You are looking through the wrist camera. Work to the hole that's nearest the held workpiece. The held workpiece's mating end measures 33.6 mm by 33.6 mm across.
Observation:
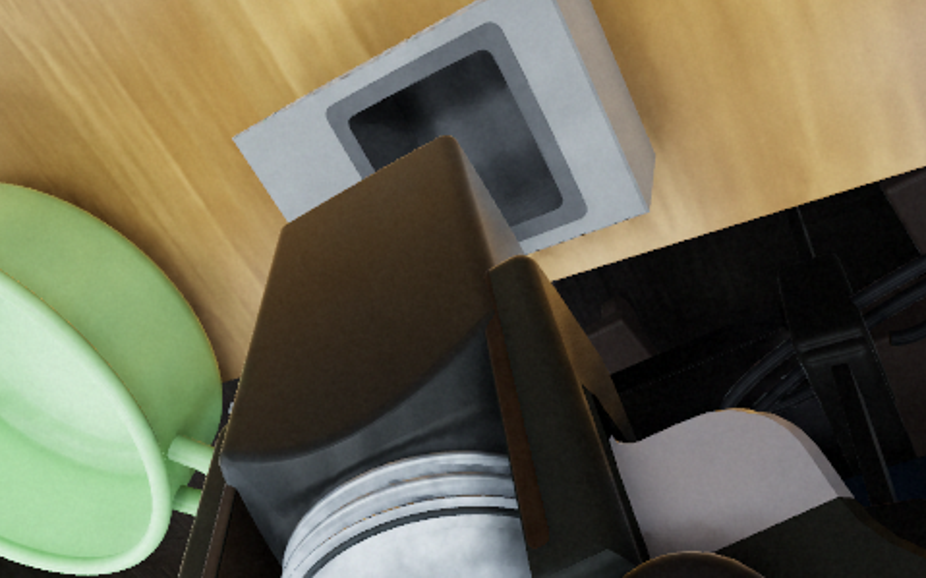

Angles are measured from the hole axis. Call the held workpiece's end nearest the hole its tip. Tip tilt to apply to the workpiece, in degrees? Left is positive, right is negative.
-23°
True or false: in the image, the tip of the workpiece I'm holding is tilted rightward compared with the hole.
False
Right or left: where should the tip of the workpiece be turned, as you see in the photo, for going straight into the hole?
right
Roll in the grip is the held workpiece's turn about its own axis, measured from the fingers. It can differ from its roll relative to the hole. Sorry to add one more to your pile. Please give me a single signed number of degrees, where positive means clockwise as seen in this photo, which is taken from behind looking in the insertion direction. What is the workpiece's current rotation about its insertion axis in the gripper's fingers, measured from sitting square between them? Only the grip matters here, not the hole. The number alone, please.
3
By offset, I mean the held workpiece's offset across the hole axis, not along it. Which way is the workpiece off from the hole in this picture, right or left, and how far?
Right, 6 mm
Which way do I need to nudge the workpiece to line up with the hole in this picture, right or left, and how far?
Left, 6 mm
